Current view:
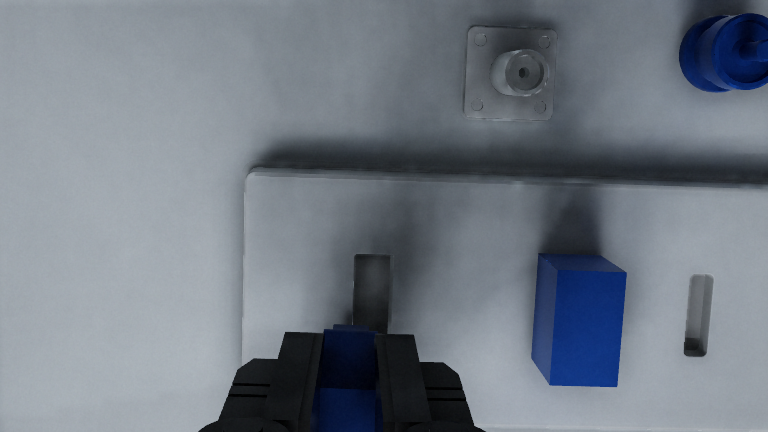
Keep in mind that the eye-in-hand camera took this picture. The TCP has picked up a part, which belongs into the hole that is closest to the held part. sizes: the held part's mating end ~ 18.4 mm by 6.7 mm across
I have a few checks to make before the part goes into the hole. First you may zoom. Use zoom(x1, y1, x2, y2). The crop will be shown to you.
zoom(250, 172, 510, 432)
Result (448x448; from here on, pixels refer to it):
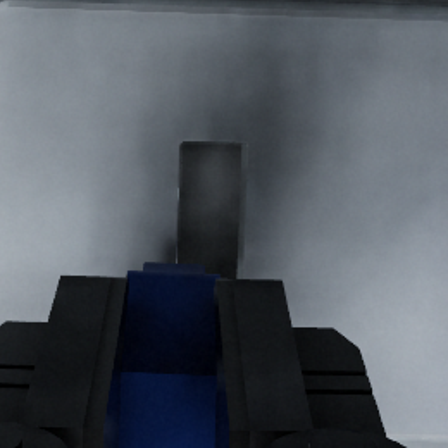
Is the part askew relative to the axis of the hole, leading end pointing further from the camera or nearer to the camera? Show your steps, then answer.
If it were straight, the part would be seen about 18° from end-on
It's seen about 17° from end-on
Its tail end leans 18 - 17 = 1° nearer to the camera, so its leading end points further from the camera
Final answer: Further
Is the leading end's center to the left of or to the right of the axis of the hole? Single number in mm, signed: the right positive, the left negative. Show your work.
Leading end at (170, 344), hole at (210, 228)
Gap along the axis ≈ 2.7 mm
Pushed straight in, it lands at (170, 336)
Its miss has a component of 47.8 px to the left
Scale that way ≈ 8.89 px/mm
Offset = 47.8 / 8.89 = 5.4 mm
Final answer: -5.4
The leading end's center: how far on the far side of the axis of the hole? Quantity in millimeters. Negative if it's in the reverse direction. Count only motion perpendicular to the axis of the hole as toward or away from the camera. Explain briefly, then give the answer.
Leading end at (170, 344), hole at (210, 228)
Gap along the axis ≈ 2.7 mm
Pushed straight in, it lands at (170, 336)
Its miss has a component of 105.5 px further from the camera
Scale that way ≈ 8.61 px/mm
Offset = 105.5 / 8.61 = 12.3 mm
Final answer: 12.3
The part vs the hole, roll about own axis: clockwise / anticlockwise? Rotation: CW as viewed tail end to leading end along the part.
Clockwise
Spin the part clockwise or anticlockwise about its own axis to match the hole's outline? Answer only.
Anticlockwise
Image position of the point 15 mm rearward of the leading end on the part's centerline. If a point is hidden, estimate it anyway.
(168, 387)
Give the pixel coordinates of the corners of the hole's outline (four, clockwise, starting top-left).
(178, 143), (245, 144), (242, 311), (175, 310)
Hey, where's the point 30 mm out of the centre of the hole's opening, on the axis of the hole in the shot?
(220, 307)
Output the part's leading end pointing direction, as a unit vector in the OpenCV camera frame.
[-0.03, -0.12, 0.99]
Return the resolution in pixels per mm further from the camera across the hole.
8.7
